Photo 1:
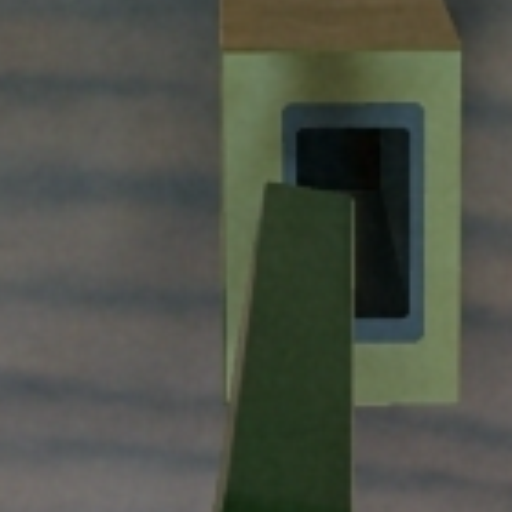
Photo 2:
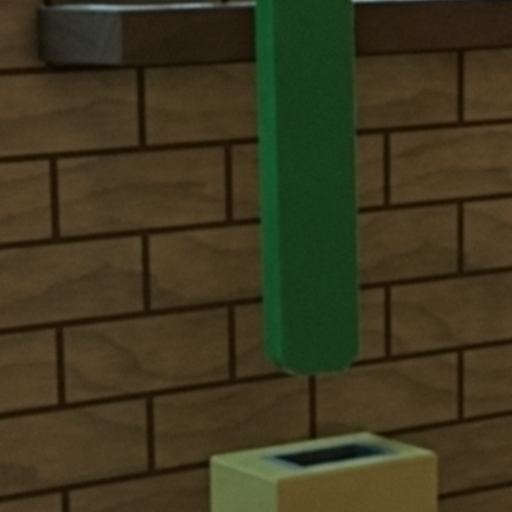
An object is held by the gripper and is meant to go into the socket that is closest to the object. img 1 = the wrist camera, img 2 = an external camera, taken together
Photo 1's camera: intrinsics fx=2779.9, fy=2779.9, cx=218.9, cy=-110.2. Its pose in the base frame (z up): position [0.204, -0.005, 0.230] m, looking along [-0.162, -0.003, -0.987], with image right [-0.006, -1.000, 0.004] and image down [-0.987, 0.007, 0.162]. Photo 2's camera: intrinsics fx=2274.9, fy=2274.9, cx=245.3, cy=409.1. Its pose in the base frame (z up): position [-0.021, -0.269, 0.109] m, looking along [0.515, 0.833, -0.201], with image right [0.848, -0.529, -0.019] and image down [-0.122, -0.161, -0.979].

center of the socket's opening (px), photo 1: (353, 223)
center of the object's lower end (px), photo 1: (295, 265)
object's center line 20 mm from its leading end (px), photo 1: (288, 356)
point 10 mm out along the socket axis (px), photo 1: (361, 265)
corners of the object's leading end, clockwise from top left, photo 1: (263, 185), (352, 201), (327, 344), (238, 328)
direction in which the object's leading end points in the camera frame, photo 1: [0.05, -0.14, 0.99]
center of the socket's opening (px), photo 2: (329, 455)
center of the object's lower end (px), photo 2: (312, 371)
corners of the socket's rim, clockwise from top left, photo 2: (270, 456), (354, 443), (388, 453), (303, 467)
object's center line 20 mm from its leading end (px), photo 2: (309, 226)
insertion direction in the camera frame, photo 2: [0.02, 0.98, 0.20]
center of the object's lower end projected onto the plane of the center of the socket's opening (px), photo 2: (313, 449)
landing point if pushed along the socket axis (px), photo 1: (290, 219)
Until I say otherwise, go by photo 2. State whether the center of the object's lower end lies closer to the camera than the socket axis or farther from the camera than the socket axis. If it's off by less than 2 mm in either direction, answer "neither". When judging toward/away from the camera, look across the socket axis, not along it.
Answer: farther
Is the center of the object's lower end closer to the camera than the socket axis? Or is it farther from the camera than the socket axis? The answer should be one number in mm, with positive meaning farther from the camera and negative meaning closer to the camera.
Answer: 3.9
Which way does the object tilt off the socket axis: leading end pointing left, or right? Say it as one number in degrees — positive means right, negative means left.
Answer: 1
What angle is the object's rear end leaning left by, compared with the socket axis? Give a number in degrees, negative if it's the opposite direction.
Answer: 1
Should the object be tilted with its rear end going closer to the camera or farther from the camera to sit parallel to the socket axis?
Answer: closer
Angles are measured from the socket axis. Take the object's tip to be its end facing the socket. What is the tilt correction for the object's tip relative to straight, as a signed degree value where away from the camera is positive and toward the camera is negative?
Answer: +3°
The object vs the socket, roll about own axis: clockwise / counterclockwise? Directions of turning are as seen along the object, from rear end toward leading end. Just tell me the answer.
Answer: clockwise
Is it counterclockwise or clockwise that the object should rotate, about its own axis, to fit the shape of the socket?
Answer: counterclockwise
